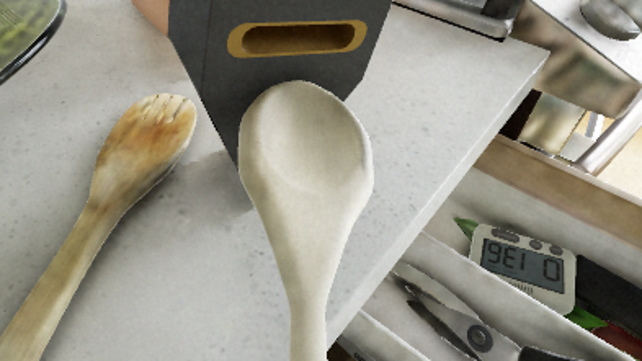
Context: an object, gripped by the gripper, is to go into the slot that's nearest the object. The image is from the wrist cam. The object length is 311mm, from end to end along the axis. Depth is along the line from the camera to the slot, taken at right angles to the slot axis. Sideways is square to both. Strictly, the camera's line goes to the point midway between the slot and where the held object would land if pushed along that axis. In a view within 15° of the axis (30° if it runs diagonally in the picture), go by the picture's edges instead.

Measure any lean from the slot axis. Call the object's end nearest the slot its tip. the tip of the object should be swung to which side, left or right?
left
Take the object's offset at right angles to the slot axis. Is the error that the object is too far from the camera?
Yes
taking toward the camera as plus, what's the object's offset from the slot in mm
-19 mm
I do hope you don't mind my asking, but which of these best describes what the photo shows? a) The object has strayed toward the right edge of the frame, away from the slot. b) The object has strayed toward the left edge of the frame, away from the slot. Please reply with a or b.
b
